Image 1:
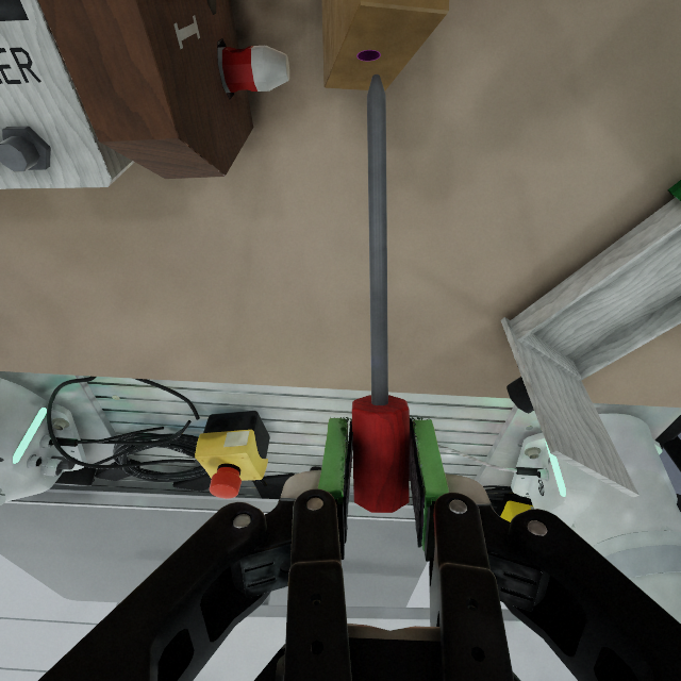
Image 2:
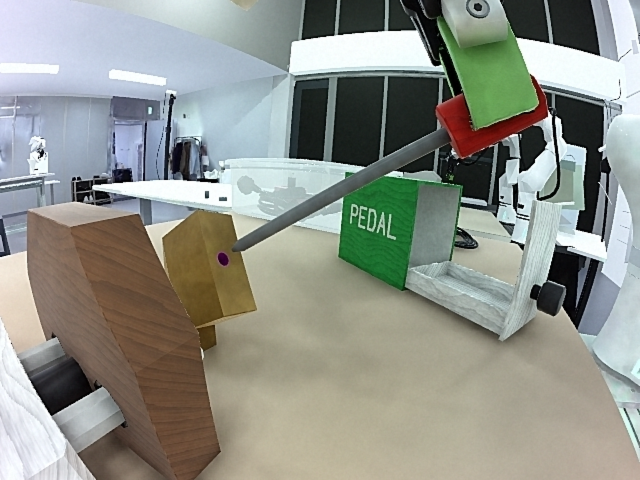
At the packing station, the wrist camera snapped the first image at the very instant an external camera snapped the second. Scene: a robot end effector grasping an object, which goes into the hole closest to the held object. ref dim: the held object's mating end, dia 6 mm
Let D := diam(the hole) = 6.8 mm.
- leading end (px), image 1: [376, 75]
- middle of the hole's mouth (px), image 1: [368, 55]
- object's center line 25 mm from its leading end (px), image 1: [377, 160]
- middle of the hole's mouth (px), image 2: [223, 259]
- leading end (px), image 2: [232, 250]
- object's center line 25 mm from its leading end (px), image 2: [270, 228]
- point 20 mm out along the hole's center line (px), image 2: [251, 243]
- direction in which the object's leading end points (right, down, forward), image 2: [-0.81, 0.40, 0.42]
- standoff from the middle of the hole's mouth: 6.3 mm
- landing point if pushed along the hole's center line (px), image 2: [224, 254]
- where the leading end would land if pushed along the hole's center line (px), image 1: [376, 52]
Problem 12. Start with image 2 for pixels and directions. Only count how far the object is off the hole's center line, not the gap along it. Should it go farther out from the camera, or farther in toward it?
Farther in toward the camera, 2.4 mm.
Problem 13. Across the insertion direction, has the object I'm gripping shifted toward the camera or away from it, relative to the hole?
It has shifted away from the camera.
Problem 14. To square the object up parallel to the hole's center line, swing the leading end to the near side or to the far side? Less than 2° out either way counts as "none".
none
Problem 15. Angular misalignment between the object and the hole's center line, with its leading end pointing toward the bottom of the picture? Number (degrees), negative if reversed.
+1
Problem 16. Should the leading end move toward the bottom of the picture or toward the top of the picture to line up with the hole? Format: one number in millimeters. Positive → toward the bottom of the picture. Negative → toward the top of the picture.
+1.5
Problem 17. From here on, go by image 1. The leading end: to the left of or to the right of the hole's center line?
right
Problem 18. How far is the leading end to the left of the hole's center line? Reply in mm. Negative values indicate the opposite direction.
-2.3
